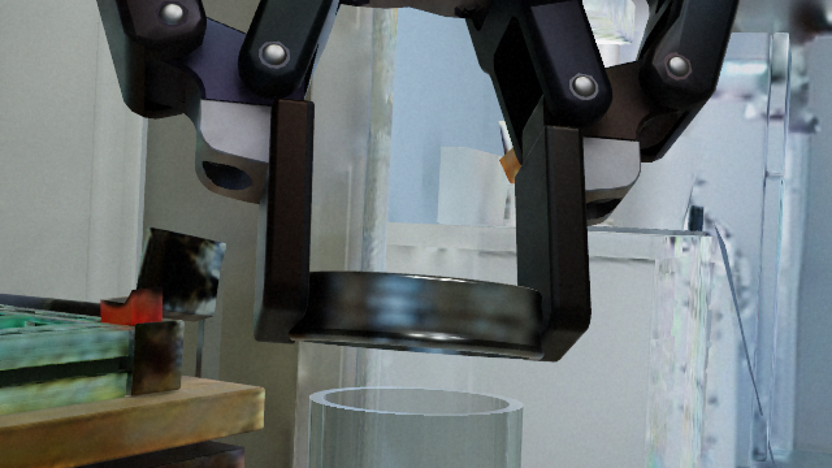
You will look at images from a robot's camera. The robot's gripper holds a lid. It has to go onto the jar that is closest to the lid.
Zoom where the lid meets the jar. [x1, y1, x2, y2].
[230, 48, 650, 468]
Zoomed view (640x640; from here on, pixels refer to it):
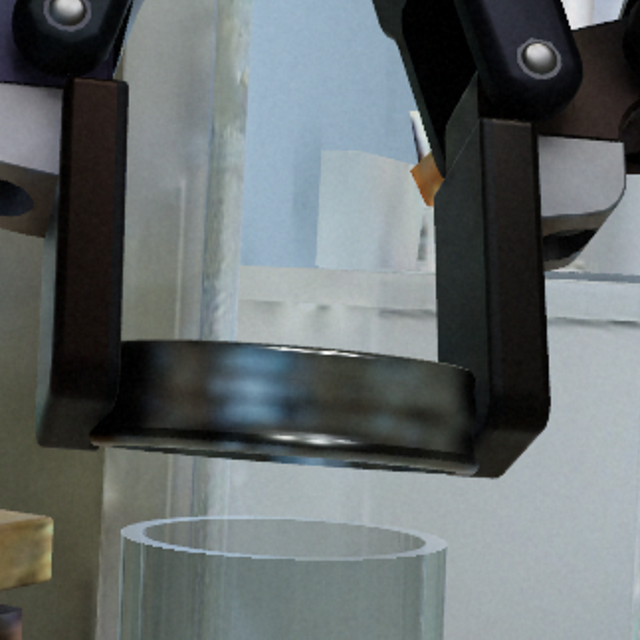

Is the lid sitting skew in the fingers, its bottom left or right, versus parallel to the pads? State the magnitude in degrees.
1 deg left

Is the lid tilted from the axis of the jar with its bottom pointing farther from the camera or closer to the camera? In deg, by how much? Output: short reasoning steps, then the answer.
If it were straight, the lid would be seen about 85° from end-on
It's seen about 91° from end-on
Its upper end leans 91 - 85 = 6° farther from the camera, so its bottom points closer to the camera
=> 6 deg closer

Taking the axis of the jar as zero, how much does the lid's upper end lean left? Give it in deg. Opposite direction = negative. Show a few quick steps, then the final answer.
Bottom at (282, 459)
10 mm back along its center line: (289, 371)
If it were straight, that would be at (285, 370)
The difference has a component of 3.9 px right
At about 8.89 px/mm, that's 3.9 / 8.89 = 0.4 mm
Its upper end leans asin(0.4 / 10) = 2° that way, so its bottom points left
=> -2

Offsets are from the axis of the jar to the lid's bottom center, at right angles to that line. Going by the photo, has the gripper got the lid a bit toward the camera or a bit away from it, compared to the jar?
A bit toward the camera, 4.0 mm.

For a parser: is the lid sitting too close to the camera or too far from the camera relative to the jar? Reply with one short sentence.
It is too close to the camera.

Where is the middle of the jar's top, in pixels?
(284, 535)

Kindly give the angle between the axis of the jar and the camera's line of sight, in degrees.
83

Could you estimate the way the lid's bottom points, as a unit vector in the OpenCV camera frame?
[-0.08, 0.99, -0.11]

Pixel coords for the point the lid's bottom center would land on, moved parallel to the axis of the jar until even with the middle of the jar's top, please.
(280, 540)

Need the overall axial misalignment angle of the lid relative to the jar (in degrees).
7
